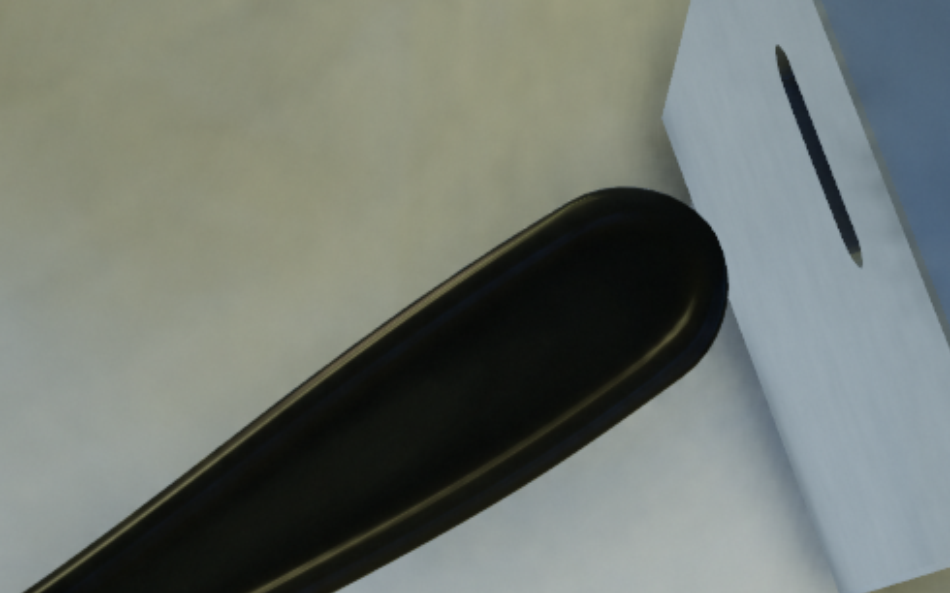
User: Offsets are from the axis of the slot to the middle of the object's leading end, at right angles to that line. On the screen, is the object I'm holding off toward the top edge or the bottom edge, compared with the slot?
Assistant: bottom
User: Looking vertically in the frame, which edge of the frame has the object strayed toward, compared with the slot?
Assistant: The bottom edge
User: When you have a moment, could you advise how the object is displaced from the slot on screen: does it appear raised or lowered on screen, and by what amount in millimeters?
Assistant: Lowered, 3 mm
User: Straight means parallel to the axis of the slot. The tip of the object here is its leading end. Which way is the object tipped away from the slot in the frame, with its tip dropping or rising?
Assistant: rising
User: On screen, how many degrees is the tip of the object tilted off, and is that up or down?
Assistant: 15.0°, up
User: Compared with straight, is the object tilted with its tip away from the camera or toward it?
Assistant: It's tilted with its tip toward the camera.
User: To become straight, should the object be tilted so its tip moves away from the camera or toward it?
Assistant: It should be tilted so its tip moves away from the camera.
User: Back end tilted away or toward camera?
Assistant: away
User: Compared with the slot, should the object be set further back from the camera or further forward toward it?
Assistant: Further forward
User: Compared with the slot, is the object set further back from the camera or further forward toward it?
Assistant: Further back
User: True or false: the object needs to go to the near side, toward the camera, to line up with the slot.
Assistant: True
